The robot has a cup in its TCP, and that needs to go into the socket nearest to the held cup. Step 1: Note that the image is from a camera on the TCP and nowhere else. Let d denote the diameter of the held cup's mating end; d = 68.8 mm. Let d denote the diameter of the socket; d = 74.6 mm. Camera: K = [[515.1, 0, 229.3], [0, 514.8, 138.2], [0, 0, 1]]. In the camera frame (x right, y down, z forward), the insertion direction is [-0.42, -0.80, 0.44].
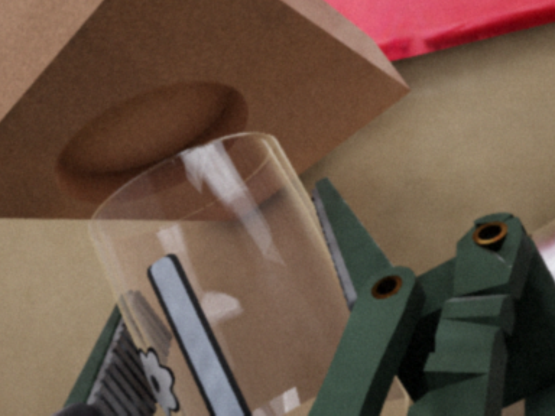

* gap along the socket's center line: 23.3 mm
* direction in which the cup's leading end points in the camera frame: [-0.45, -0.82, 0.34]
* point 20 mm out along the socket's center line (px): [177, 194]
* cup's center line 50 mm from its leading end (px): [256, 331]
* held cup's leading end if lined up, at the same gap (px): [181, 202]
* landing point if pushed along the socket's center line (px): [161, 134]
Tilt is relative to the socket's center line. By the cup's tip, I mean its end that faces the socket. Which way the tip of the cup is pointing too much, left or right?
It points too much to the left.
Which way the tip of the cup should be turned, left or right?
It should be turned to the right.
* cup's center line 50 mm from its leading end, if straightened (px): [251, 332]
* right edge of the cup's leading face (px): [276, 144]
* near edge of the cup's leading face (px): [172, 154]
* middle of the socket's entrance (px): [157, 149]
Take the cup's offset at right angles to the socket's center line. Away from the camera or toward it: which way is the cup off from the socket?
toward
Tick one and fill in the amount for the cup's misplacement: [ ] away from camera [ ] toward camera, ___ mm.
Toward camera, 8.8 mm
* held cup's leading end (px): [186, 189]
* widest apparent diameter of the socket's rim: 207 px
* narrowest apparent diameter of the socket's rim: 99 px
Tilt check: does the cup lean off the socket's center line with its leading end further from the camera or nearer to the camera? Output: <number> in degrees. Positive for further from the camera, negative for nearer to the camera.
-6.0
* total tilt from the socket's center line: 6.3°
